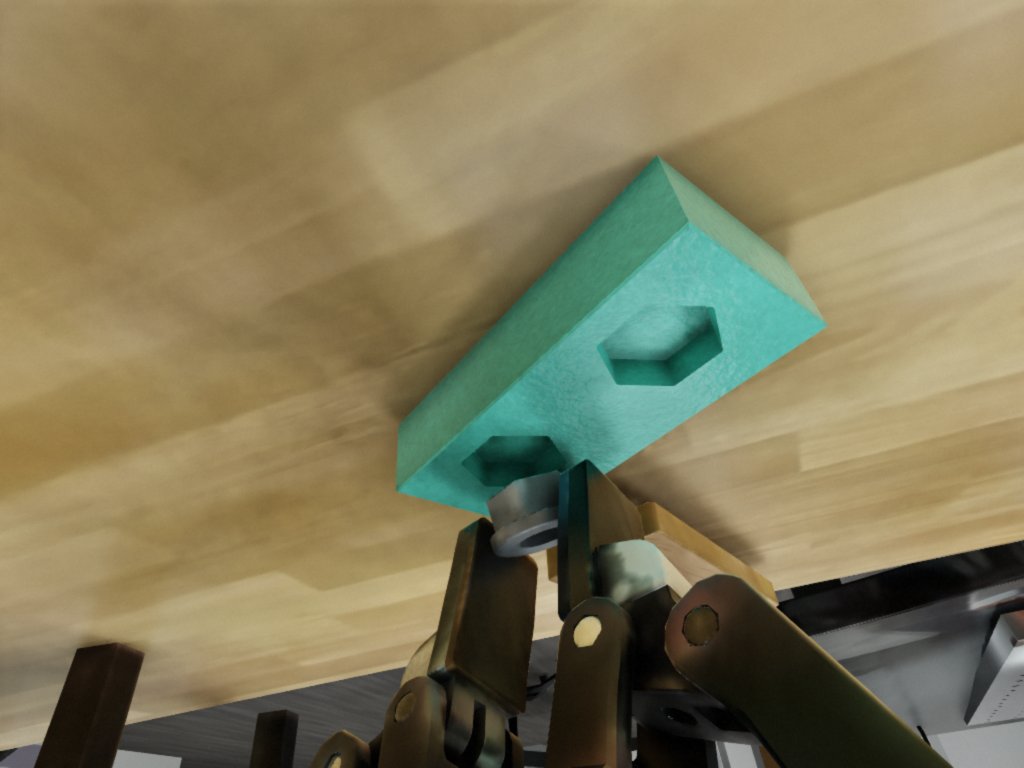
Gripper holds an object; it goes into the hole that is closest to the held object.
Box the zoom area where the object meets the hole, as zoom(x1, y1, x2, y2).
zoom(410, 350, 630, 570)
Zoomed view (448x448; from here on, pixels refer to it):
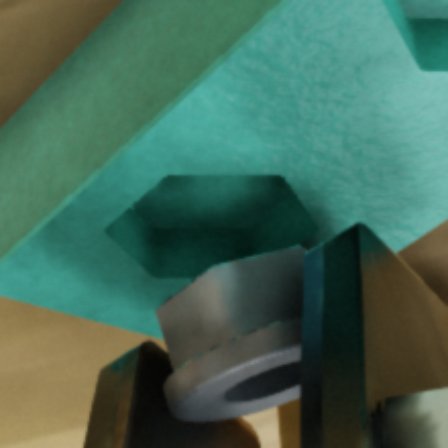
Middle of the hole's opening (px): [213, 230]
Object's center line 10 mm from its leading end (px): [269, 367]
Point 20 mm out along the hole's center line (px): [230, 394]
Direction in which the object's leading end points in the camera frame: [-0.30, -0.83, 0.48]
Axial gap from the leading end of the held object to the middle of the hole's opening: 4.4 mm
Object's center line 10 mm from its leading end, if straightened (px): [251, 365]
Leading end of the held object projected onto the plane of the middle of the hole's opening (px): [237, 253]
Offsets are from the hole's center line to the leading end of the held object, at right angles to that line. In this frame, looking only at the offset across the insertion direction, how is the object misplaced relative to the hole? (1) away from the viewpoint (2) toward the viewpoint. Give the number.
1
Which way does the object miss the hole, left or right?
right
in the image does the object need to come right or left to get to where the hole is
left
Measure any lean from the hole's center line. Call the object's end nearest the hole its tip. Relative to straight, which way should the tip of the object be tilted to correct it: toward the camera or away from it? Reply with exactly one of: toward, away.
away
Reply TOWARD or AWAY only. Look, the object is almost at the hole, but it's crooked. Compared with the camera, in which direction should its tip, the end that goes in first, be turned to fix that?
AWAY
